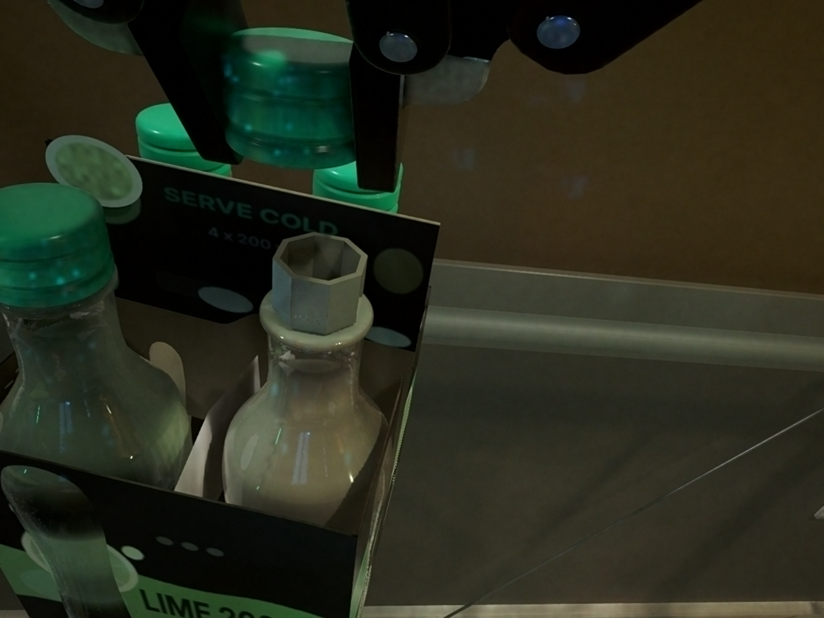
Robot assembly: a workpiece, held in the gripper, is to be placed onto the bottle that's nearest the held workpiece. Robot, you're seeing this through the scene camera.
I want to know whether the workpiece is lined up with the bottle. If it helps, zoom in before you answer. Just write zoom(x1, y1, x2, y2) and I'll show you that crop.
zoom(20, 0, 480, 460)
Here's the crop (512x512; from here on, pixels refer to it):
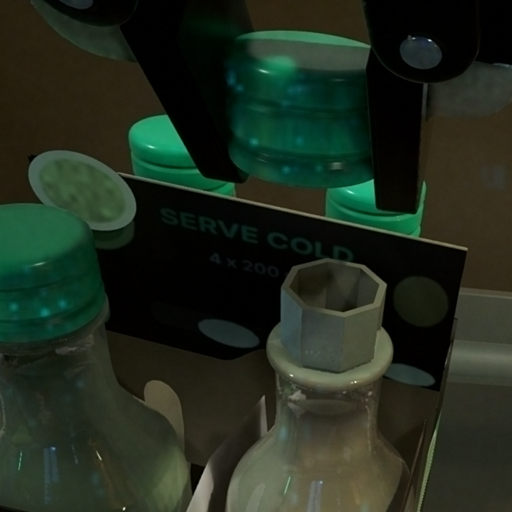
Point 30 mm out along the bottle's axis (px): (345, 136)
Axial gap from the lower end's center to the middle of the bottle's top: 26.8 mm
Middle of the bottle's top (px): (335, 285)
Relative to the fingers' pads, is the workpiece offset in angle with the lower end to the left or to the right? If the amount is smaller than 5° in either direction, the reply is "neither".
neither
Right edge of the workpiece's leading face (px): (386, 165)
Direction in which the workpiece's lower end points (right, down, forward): [-0.15, 0.79, 0.59]
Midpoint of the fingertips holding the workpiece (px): (321, 152)
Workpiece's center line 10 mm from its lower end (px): (311, 96)
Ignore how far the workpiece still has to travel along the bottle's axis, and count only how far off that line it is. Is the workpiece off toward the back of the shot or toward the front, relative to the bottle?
Toward the front
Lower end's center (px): (309, 157)
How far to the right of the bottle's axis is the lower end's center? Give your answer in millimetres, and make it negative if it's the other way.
-5.7
